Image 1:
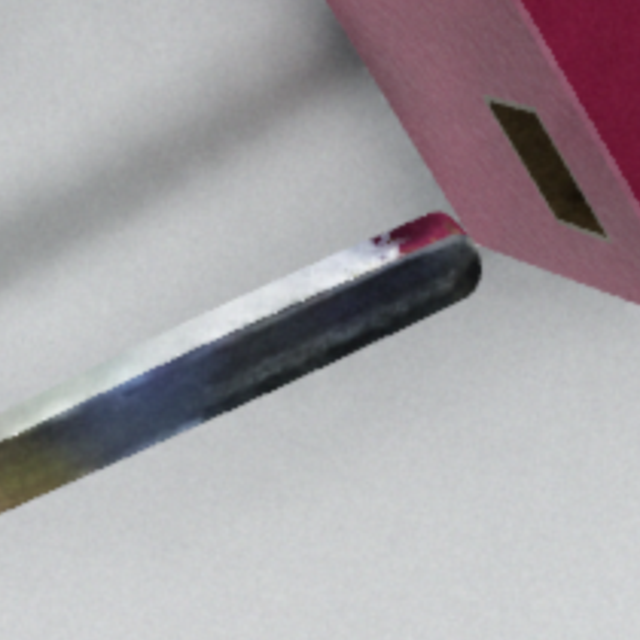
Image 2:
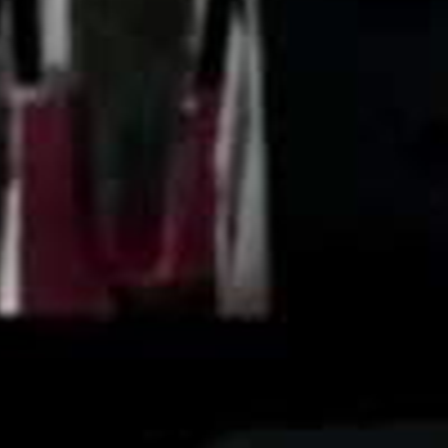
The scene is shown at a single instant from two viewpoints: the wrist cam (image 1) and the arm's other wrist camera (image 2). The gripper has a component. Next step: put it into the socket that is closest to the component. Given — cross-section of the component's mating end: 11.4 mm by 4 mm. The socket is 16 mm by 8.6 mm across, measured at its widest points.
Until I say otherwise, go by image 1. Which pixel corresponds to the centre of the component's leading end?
x=469, y=246

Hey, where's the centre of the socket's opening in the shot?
x=545, y=167

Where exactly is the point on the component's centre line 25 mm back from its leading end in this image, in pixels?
x=248, y=346

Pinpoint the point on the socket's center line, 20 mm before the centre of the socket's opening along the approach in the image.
x=379, y=277

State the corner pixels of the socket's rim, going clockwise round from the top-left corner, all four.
x=486, y=100, x=533, y=109, x=608, y=237, x=558, y=221

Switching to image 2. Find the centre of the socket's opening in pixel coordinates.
x=174, y=313

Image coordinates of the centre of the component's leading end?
x=128, y=261

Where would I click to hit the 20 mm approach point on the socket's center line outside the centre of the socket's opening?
x=158, y=241

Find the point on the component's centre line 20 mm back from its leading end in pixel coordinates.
x=134, y=164

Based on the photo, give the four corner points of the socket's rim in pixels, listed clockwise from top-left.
x=101, y=285, x=244, y=272, x=249, y=342, x=102, y=355

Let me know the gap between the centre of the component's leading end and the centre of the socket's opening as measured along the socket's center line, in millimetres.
9.6

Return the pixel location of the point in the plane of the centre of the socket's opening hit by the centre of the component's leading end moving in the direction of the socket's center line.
x=137, y=294

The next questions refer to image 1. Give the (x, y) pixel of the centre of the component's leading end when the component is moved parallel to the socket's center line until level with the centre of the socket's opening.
x=548, y=194

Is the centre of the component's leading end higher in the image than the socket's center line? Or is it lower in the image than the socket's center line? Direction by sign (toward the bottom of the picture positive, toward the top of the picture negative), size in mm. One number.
+2.4

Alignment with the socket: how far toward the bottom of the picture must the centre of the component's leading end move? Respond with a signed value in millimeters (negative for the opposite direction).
-2.4

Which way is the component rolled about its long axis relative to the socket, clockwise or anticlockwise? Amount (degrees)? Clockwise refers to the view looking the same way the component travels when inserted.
23° clockwise

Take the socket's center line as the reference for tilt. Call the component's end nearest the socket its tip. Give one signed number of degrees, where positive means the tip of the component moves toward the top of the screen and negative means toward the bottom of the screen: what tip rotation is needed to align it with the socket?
9

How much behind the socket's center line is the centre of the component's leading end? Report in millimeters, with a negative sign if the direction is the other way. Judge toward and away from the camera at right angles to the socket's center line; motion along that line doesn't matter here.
+4.2

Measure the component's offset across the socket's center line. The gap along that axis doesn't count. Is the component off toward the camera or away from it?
away

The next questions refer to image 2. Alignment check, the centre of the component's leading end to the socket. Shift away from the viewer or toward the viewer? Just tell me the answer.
toward

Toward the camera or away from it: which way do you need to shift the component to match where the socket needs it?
Toward

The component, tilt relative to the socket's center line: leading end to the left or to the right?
left
